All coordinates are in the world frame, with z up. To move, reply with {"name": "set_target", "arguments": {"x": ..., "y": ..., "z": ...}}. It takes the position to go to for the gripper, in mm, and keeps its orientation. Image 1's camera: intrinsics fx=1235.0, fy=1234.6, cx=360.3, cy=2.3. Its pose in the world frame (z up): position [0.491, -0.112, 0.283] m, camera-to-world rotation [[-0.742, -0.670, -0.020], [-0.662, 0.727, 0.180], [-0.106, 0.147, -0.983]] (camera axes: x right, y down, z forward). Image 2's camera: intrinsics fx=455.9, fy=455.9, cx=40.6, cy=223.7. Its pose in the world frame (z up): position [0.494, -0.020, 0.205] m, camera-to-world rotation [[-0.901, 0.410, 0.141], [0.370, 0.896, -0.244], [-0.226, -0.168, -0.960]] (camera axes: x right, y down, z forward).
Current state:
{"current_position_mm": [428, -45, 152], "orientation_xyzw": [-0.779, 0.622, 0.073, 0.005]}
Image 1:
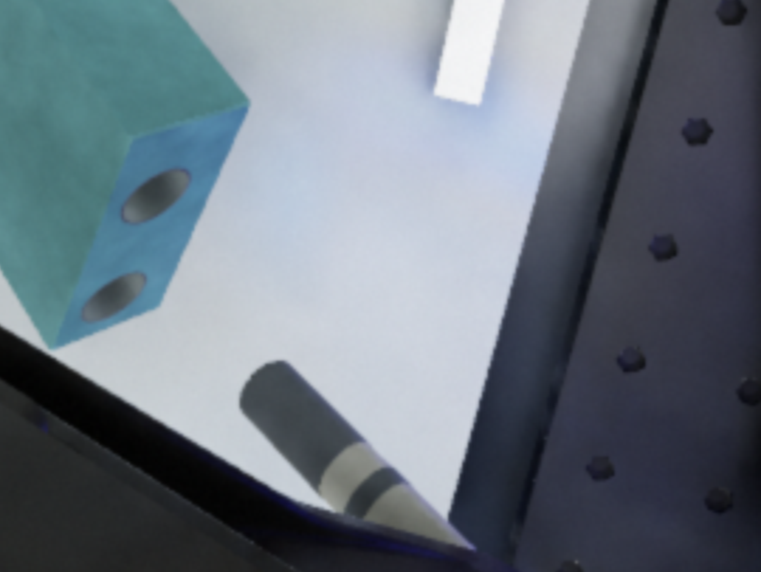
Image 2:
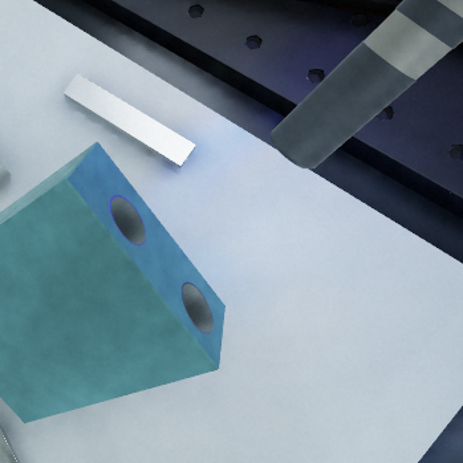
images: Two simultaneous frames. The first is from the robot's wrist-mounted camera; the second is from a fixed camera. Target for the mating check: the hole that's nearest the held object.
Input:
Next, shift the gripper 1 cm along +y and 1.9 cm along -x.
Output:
{"name": "set_target", "arguments": {"x": 409, "y": -35, "z": 152}}

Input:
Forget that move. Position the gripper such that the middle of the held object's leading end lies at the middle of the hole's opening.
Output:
{"name": "set_target", "arguments": {"x": 457, "y": -48, "z": 136}}
